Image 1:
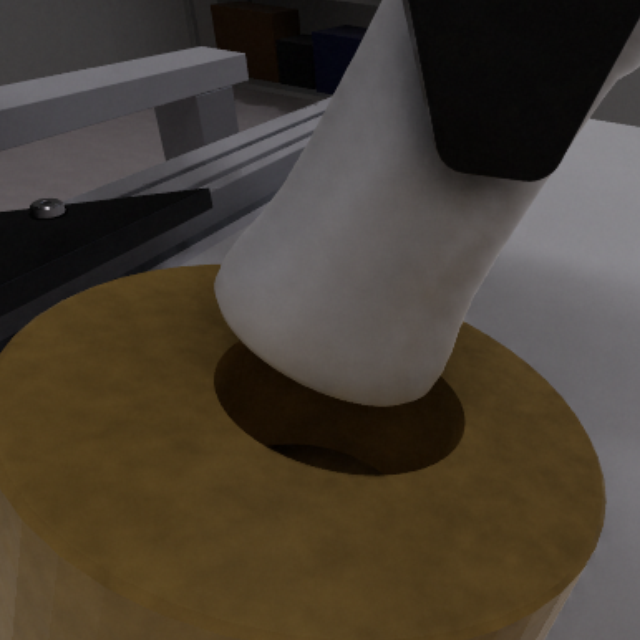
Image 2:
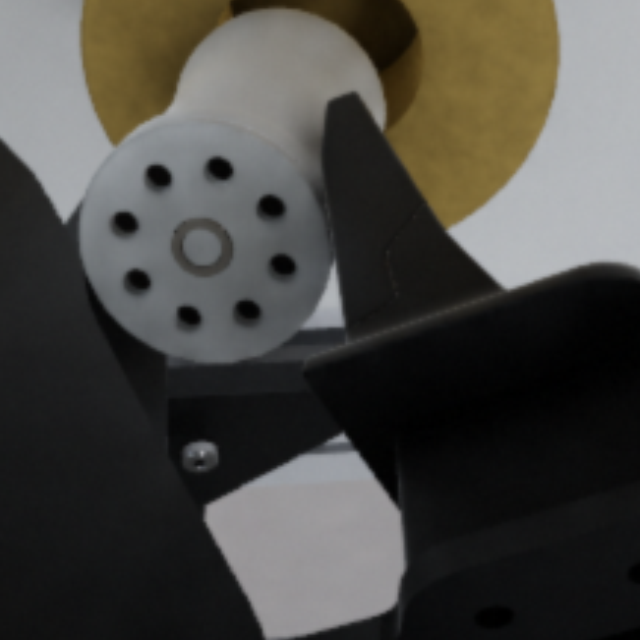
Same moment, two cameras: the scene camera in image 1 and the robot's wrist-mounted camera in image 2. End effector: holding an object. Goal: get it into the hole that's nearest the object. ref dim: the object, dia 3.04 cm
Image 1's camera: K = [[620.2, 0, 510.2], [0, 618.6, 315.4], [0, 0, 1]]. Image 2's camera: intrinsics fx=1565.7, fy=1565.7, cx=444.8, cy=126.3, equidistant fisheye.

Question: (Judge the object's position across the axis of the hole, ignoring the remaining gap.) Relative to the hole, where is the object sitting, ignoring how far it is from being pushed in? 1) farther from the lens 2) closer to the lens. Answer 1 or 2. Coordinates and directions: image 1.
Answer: 1
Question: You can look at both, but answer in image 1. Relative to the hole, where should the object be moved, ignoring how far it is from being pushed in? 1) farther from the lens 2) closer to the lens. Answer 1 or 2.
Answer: 2
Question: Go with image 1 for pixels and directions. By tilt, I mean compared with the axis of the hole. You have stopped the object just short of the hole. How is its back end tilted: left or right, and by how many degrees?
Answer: Right, 13°
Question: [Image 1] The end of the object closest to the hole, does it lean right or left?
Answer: It leans left.
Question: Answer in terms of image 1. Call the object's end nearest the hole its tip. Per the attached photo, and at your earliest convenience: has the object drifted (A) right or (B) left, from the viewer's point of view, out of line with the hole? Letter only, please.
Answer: B
